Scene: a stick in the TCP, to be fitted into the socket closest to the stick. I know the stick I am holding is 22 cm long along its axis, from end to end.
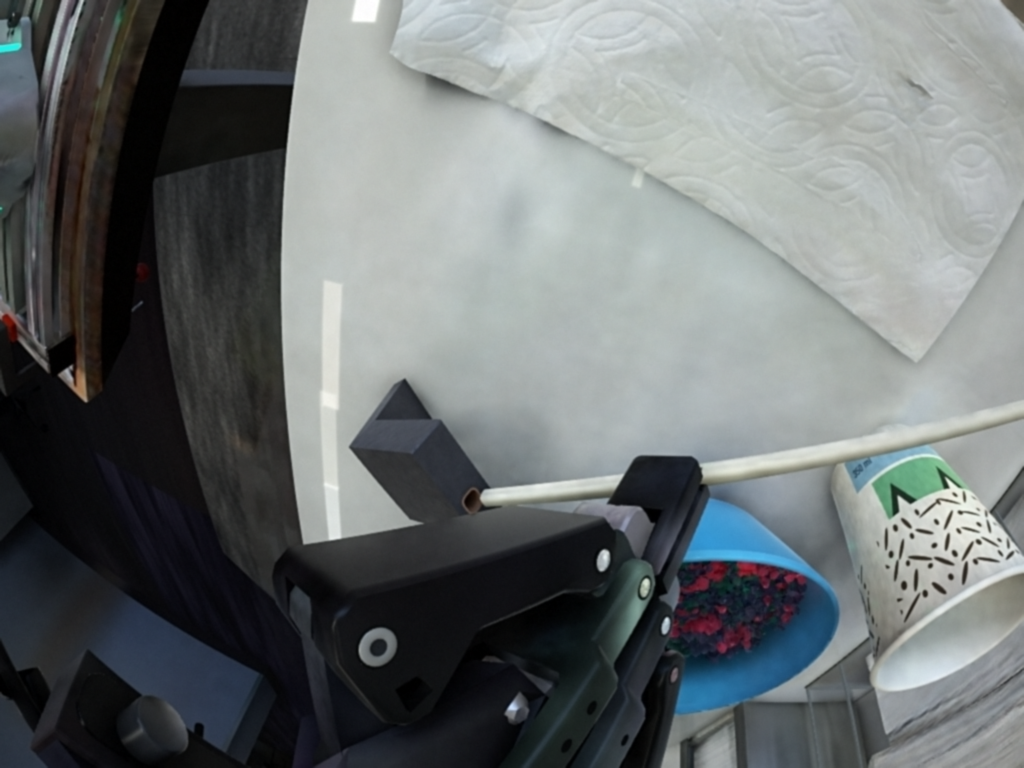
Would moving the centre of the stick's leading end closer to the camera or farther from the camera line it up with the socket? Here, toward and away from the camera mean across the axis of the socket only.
Closer
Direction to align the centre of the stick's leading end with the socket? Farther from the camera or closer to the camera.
Closer
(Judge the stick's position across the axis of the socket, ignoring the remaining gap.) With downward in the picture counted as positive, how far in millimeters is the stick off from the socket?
-1.9 mm
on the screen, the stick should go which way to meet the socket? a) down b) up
a
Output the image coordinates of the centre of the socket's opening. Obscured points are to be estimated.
(472, 501)
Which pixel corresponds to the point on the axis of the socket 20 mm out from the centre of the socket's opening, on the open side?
(510, 507)
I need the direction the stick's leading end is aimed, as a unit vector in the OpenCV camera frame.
[-0.79, 0.20, 0.57]
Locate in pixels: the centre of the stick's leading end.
(484, 498)
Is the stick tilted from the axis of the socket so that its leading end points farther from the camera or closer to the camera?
Closer
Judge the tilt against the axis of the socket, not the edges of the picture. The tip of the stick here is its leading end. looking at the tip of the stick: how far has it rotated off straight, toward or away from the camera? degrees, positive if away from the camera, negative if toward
-6°
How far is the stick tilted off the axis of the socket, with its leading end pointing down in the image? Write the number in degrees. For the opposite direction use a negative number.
10
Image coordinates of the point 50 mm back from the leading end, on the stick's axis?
(606, 487)
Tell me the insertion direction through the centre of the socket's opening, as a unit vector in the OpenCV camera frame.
[-0.71, 0.06, 0.70]
